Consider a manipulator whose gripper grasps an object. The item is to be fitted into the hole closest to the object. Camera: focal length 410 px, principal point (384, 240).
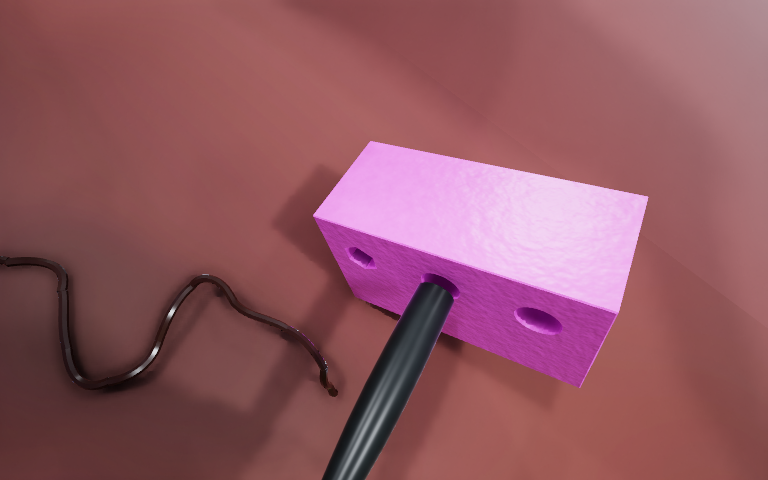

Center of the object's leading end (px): (436, 292)
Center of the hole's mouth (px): (440, 286)
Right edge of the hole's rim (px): (459, 296)
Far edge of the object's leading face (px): (433, 299)
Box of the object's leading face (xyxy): [418, 281, 454, 304]
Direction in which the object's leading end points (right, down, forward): [0.47, -0.76, 0.45]
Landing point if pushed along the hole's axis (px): (440, 285)
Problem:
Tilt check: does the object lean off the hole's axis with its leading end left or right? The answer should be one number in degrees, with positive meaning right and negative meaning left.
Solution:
-1
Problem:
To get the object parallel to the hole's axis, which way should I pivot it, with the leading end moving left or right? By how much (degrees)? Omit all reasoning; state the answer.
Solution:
1 degree right
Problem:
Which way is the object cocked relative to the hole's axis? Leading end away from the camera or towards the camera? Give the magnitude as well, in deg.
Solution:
1 degree towards
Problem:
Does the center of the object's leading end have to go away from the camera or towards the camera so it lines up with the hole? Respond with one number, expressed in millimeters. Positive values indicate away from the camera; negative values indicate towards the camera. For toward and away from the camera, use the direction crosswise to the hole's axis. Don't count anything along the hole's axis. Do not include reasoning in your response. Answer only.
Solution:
1.9
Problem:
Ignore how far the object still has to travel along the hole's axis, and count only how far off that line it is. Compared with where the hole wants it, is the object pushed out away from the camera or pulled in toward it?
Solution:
Pulled in
